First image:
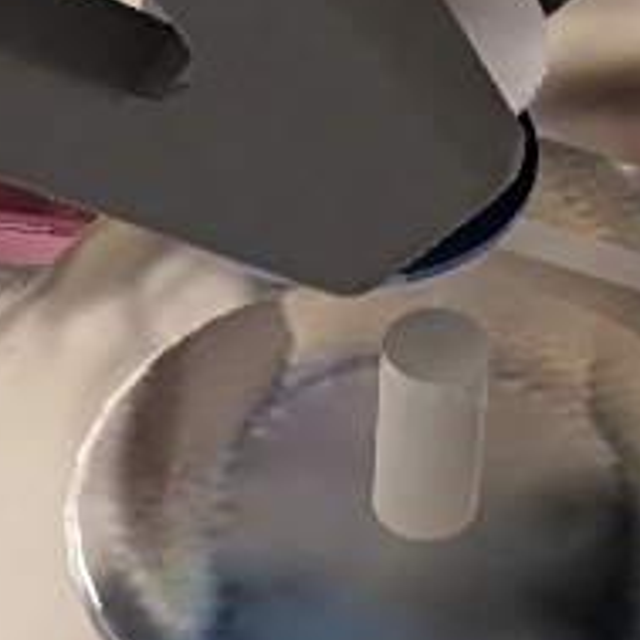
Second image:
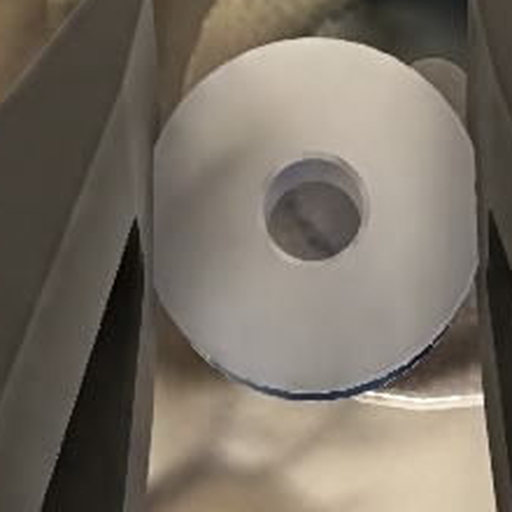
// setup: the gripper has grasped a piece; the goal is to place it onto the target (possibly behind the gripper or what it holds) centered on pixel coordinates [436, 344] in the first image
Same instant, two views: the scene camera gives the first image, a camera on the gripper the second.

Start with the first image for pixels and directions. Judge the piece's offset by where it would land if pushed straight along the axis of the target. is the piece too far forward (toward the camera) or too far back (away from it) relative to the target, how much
too far back, 11 mm

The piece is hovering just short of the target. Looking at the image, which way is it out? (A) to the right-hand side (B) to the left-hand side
B

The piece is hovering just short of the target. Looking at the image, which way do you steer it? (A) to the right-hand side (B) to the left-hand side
A
